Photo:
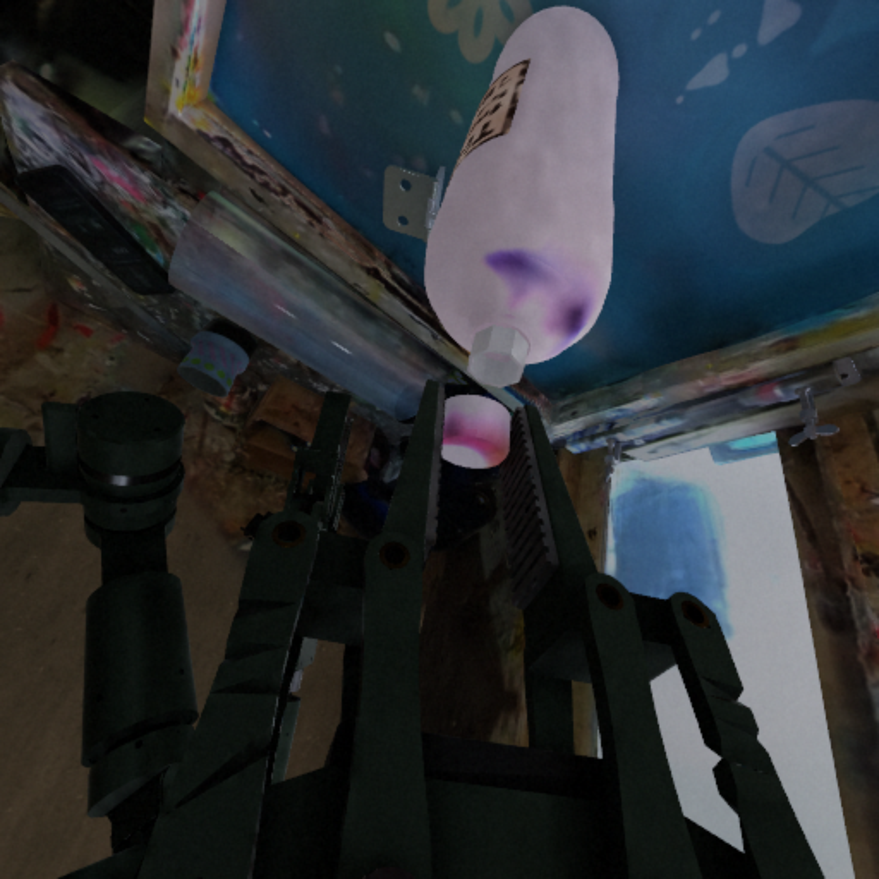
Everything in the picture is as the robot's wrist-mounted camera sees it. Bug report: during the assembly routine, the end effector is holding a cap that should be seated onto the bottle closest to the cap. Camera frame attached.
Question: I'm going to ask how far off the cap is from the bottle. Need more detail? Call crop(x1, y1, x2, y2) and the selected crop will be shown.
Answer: crop(390, 300, 570, 480)
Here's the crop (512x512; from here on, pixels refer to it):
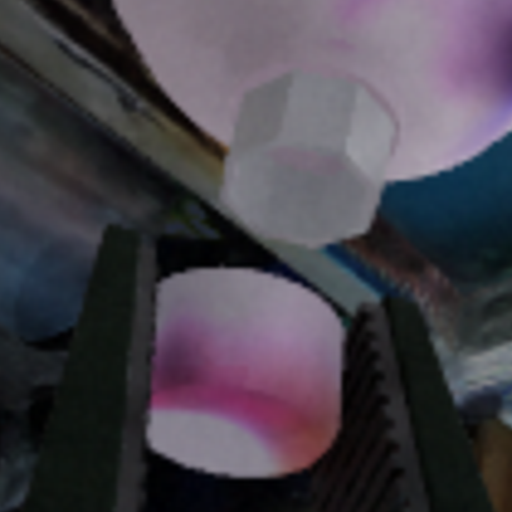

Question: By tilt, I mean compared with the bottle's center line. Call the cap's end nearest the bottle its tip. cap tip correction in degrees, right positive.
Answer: 5.6

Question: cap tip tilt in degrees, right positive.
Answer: -5.6

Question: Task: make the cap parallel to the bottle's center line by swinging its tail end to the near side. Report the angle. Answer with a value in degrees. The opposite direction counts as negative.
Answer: -1.2

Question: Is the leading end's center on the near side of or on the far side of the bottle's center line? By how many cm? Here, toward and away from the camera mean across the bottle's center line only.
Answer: Far side, 0.57 cm

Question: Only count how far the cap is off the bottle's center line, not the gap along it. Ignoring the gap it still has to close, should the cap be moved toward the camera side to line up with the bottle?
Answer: Yes

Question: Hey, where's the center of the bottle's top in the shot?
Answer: (297, 195)

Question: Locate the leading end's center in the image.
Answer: (240, 328)

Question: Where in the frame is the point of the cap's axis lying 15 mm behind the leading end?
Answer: (228, 428)

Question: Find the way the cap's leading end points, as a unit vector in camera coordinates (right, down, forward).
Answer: [0.14, -0.86, 0.49]

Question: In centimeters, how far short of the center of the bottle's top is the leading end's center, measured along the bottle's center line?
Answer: 1.92 cm

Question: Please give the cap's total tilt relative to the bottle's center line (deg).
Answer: 5.8 deg
